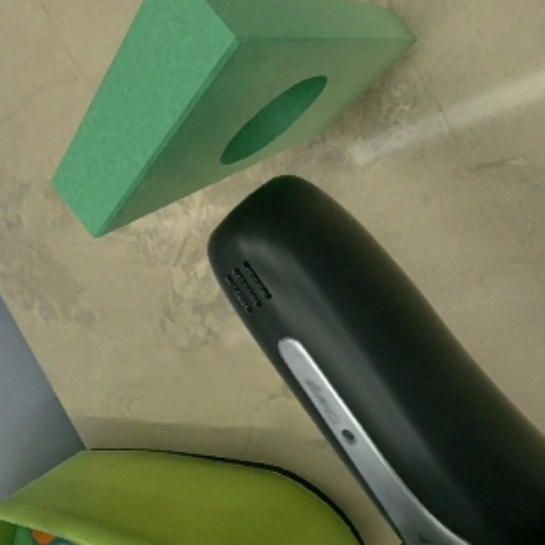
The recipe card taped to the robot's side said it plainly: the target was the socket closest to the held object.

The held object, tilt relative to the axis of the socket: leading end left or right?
Left

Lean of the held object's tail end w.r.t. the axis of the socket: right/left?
Right

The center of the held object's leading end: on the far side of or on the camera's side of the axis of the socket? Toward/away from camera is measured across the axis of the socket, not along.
Camera's side

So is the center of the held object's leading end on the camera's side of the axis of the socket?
Yes

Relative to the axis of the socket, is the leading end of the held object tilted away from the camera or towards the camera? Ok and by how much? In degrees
Towards, 1°

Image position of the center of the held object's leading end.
(242, 201)

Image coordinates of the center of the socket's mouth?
(274, 122)

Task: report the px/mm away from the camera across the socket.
1.0

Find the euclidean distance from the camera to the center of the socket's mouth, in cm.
10.4 cm

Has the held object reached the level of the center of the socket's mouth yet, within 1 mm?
No

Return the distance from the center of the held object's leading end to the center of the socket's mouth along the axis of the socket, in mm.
11 mm

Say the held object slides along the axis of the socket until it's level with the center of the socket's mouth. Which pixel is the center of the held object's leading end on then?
(210, 162)

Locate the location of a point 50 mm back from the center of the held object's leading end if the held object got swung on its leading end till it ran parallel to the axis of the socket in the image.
(390, 382)
